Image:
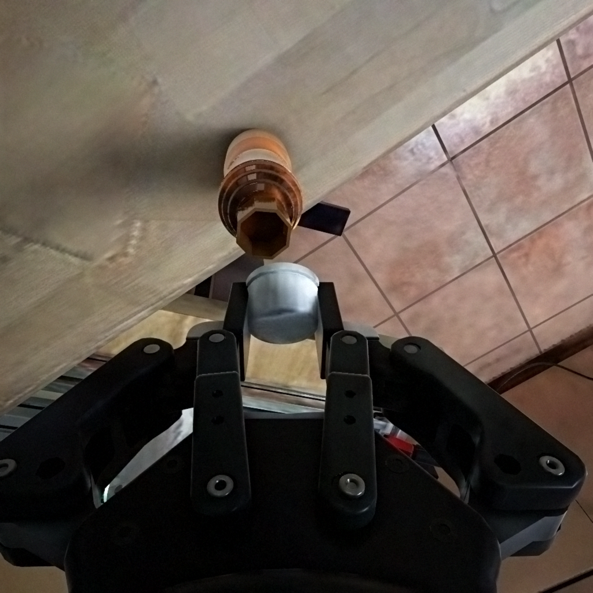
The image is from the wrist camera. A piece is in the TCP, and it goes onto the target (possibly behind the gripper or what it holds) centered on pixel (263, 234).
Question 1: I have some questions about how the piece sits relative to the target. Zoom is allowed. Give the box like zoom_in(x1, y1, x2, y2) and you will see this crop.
zoom_in(160, 140, 360, 340)
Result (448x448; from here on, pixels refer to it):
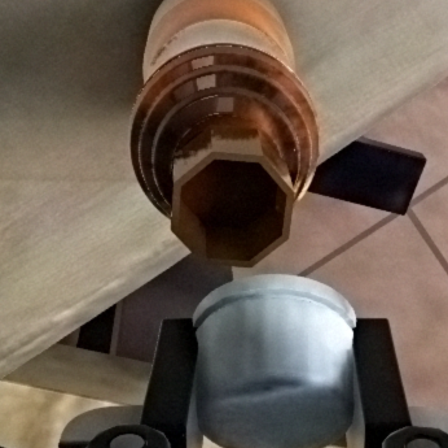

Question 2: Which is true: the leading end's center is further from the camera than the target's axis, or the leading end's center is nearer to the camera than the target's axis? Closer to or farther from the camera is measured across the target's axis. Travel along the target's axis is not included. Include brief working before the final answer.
Leading end at (274, 325), target at (232, 211)
Gap along the axis ≈ 18.7 mm
Pushed straight on, it lands at (266, 280)
Its miss has a component of 73.8 px further from the camera
Scale that way ≈ 4.8 px/mm
Offset = 73.8 / 4.8 = 15.4 mm
Final answer: further

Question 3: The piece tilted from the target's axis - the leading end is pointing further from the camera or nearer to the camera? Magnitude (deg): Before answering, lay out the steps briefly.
If it were straight, the piece would be seen about 28° from end-on
It's seen about 53° from end-on
Its rear end leans 53 - 28 = 25° further from the camera, so its leading end points nearer to the camera
Final answer: 25° nearer

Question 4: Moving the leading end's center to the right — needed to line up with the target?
no

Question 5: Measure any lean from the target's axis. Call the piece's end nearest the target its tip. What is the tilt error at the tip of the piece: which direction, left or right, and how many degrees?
Right, 7°

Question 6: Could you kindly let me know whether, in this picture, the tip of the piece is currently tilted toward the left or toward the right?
The tip is tilted toward the right.
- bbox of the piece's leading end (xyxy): [192, 273, 356, 371]
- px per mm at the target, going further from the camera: 5.0
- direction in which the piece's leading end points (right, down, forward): [-0.02, -0.81, 0.58]
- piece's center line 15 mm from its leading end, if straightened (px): (281, 367)
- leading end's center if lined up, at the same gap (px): (237, 251)
